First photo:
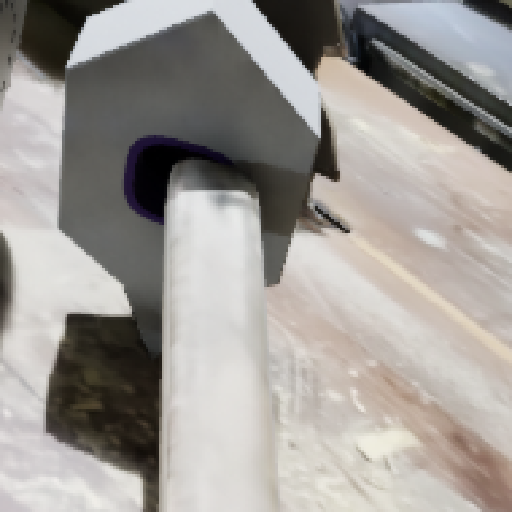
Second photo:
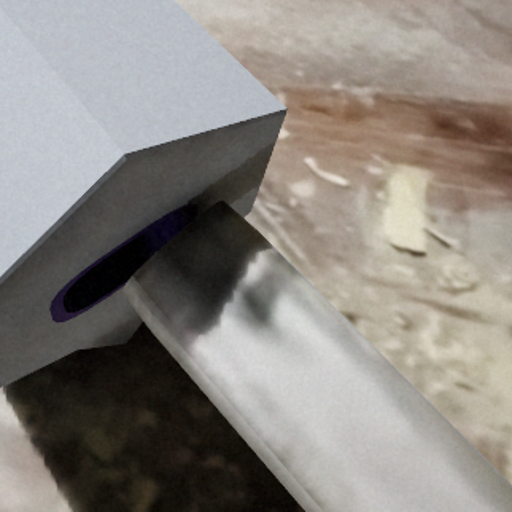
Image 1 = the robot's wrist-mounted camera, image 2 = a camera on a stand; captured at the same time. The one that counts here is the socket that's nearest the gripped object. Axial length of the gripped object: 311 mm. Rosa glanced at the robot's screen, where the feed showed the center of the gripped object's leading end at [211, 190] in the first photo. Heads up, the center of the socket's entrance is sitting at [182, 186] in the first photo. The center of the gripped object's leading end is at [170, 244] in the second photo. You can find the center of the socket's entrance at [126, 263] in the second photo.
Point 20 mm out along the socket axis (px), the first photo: [176, 220]
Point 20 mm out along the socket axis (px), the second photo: [194, 353]
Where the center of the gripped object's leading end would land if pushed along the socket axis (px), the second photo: [162, 235]
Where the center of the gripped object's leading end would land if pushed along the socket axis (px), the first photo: [211, 186]
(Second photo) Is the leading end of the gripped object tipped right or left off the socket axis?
Left
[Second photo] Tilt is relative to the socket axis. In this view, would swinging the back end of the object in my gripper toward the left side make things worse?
No
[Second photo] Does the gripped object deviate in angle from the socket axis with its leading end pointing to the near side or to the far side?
Near side
